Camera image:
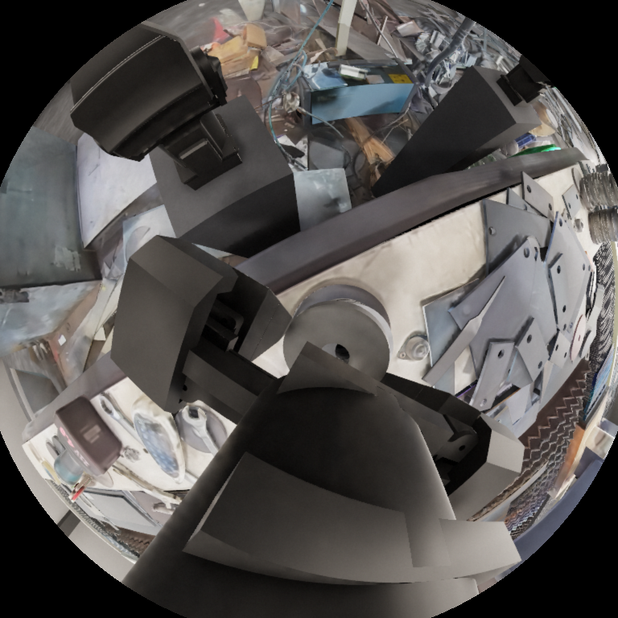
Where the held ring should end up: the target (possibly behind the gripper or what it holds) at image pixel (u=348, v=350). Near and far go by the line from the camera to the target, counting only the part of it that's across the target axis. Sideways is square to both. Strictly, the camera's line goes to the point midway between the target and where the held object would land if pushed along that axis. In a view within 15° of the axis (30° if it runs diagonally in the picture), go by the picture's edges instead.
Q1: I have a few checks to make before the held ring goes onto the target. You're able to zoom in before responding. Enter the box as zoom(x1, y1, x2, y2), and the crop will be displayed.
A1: zoom(240, 200, 490, 450)
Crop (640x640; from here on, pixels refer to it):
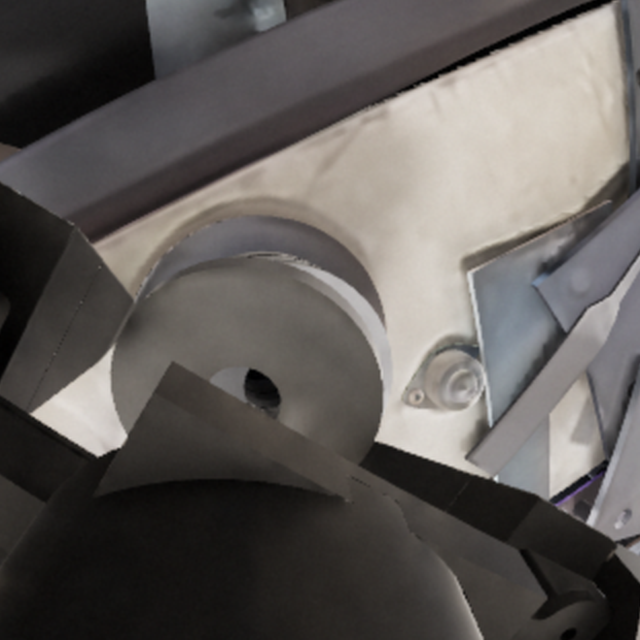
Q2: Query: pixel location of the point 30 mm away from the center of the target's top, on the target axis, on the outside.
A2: (299, 422)
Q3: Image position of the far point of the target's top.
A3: (323, 480)
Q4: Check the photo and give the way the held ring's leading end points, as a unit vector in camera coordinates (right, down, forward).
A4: [0.27, -0.33, 0.90]
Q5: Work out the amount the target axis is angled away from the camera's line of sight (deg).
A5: 22 degrees
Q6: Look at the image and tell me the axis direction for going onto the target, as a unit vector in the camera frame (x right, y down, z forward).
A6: [-0.01, -0.14, 0.99]
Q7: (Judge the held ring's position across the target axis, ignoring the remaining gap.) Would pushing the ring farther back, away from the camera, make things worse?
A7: No
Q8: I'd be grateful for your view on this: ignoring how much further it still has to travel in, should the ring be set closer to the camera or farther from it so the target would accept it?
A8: farther
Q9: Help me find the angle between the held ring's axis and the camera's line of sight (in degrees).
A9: 31 degrees
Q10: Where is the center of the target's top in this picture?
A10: (279, 385)
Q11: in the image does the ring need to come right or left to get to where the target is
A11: right
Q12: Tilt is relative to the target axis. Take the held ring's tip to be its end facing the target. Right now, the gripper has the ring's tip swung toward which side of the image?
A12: Right
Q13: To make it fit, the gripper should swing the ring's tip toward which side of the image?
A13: Left
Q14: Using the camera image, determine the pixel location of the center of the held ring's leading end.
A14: (247, 386)
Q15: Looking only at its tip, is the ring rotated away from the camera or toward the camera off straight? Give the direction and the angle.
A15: Toward the camera, 3°
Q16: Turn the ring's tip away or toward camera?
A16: away
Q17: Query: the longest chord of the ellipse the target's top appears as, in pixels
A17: 241 px
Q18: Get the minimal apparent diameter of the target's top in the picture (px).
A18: 223 px
